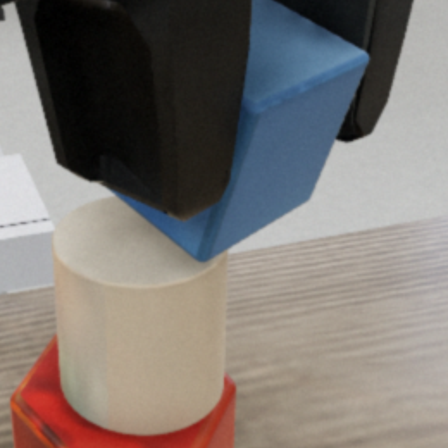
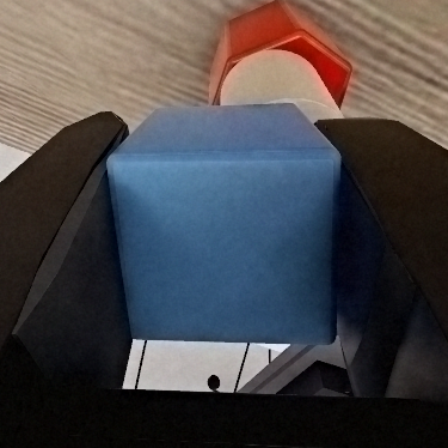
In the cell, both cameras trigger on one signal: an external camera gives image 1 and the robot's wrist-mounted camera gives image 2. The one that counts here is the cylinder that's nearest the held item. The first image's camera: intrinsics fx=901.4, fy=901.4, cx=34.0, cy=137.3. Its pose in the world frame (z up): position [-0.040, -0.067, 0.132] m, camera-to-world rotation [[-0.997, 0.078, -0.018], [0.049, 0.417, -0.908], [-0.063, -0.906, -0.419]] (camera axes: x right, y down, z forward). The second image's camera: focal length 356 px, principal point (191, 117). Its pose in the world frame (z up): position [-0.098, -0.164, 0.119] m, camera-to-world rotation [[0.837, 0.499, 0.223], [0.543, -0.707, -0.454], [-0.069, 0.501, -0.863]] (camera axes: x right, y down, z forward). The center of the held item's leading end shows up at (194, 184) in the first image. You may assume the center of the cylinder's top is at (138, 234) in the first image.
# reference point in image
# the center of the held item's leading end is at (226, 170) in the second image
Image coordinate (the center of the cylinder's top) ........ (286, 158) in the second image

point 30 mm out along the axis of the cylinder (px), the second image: (320, 281)
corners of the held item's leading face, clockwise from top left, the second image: (151, 107), (297, 100), (297, 230), (163, 231)
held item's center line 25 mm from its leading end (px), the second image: (224, 236)
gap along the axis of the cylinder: 4.3 mm
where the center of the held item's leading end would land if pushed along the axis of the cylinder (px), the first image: (194, 206)
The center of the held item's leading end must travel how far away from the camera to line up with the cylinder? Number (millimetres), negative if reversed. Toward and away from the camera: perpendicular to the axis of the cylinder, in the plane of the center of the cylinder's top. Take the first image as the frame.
-9.6
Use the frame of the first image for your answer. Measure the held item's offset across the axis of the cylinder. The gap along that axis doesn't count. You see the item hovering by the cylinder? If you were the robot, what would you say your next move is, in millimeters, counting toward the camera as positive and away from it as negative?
+9.6 mm
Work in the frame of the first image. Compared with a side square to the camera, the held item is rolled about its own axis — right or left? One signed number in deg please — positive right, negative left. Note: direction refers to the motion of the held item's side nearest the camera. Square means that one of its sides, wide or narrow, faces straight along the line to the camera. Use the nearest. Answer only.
-30
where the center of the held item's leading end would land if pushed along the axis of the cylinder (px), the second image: (225, 158)
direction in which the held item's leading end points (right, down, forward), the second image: [0.10, -0.23, 0.97]
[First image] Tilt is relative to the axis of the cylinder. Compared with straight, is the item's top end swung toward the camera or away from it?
The top end is swung toward the camera.
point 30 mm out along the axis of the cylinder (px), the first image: (136, 62)
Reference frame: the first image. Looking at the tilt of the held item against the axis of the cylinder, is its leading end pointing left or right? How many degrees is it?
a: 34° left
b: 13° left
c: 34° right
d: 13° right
b
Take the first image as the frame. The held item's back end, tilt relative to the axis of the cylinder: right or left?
right
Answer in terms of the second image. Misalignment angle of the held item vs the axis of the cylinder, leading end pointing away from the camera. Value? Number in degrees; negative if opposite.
17
